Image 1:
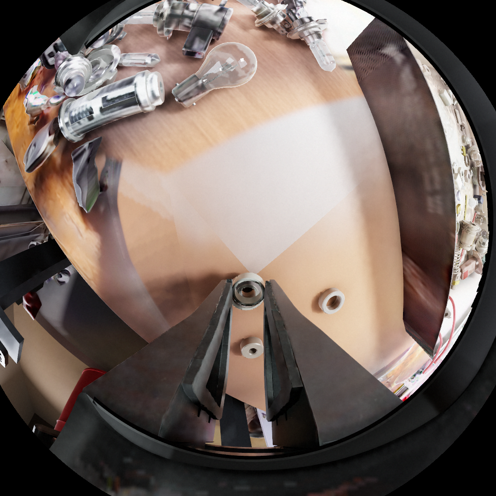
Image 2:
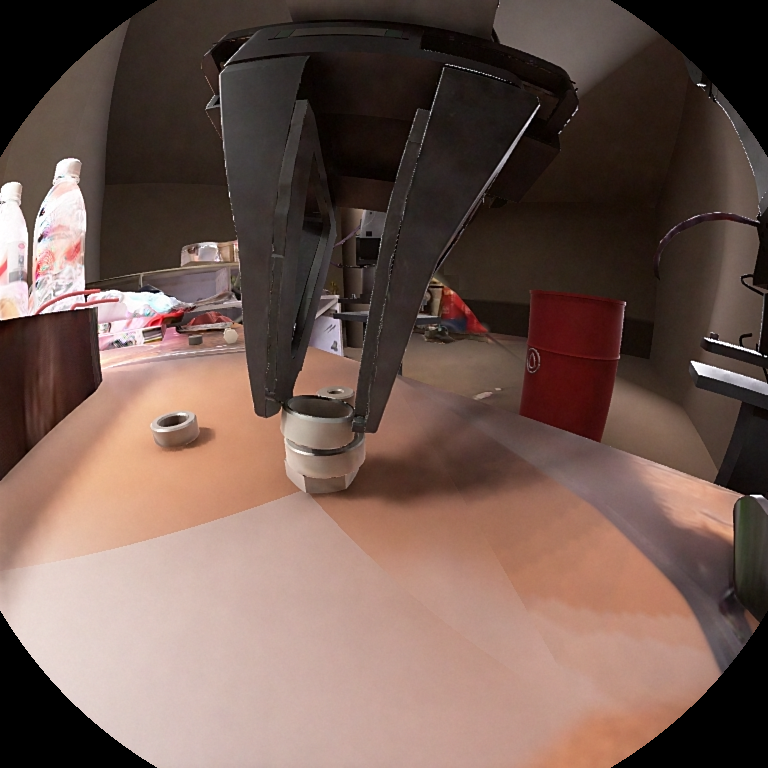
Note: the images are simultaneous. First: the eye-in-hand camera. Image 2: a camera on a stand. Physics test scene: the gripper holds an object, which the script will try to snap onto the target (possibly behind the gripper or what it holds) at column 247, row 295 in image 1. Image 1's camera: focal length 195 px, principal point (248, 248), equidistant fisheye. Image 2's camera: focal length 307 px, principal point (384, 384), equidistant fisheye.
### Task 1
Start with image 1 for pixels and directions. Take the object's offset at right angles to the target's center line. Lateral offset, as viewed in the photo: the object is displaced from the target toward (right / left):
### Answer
Right
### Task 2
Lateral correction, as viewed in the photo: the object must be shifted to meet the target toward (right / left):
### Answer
Left
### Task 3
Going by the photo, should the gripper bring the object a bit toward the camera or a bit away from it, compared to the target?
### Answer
A bit away from the camera, 7.4 mm.
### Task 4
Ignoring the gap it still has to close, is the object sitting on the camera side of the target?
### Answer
Yes
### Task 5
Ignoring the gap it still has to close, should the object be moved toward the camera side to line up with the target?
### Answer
No
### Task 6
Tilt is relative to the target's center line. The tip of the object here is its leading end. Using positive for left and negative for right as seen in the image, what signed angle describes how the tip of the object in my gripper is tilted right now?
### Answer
-10.5°
